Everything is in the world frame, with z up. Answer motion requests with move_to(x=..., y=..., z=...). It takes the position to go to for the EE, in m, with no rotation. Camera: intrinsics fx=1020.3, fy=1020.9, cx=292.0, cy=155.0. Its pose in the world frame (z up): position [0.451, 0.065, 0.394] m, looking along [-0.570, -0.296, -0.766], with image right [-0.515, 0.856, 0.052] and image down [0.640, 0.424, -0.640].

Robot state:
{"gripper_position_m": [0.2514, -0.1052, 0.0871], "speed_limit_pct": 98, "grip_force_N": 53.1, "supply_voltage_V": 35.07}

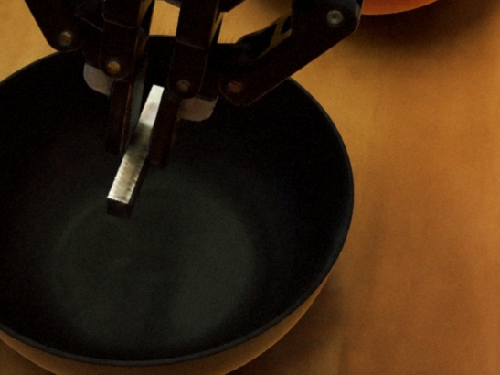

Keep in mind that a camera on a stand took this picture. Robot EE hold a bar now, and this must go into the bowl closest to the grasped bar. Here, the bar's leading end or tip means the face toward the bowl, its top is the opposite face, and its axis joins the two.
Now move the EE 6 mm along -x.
move_to(x=0.2454, y=-0.1052, z=0.0871)
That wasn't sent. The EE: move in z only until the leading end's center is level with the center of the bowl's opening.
move_to(x=0.2514, y=-0.1052, z=0.0742)
